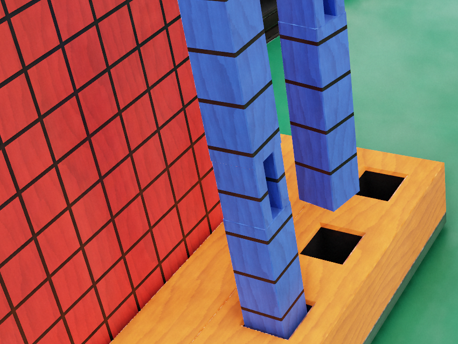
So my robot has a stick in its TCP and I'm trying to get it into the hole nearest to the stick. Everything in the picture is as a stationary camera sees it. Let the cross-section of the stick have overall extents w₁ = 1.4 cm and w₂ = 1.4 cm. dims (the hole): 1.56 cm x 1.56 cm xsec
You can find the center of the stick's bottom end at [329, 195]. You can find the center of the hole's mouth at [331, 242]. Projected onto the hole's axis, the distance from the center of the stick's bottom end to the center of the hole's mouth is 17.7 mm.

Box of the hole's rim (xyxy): [297, 223, 364, 263]
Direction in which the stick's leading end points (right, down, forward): [0.13, 0.85, 0.51]
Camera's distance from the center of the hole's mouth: 28.8 cm
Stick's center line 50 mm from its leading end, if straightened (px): [312, 53]
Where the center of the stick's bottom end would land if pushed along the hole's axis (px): [334, 239]
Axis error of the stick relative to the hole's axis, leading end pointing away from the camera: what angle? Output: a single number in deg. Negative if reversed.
-2.1
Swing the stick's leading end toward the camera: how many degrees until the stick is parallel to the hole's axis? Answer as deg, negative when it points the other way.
-2.1
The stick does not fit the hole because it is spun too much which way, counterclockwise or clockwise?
clockwise
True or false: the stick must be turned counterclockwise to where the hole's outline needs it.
True
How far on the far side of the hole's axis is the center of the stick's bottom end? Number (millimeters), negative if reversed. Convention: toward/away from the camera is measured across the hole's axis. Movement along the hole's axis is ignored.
+2
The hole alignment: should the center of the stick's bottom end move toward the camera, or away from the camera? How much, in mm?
Toward, 2 mm
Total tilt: 2.4°
